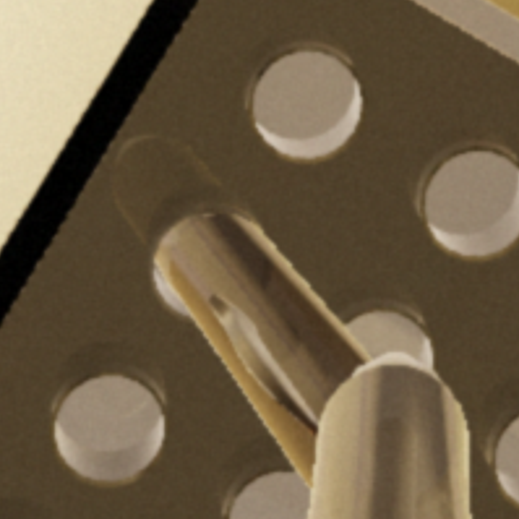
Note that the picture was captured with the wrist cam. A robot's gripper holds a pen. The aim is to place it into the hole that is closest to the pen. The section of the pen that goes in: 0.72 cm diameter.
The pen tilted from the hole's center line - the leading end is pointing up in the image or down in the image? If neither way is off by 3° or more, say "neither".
neither

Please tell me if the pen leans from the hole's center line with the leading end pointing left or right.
right

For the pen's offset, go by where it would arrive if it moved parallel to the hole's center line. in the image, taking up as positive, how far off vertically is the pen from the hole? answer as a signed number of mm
-7 mm

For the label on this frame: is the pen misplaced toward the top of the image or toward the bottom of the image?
Bottom

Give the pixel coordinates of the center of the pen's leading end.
(395, 372)

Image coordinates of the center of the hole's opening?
(307, 105)

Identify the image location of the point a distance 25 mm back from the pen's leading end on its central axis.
(391, 474)

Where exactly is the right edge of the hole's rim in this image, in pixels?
(361, 103)

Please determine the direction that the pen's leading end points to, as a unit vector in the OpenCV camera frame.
[-0.01, -0.07, 1.00]

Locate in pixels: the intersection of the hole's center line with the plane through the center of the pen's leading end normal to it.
(395, 285)

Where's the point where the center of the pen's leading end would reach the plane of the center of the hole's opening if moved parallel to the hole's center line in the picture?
(307, 171)
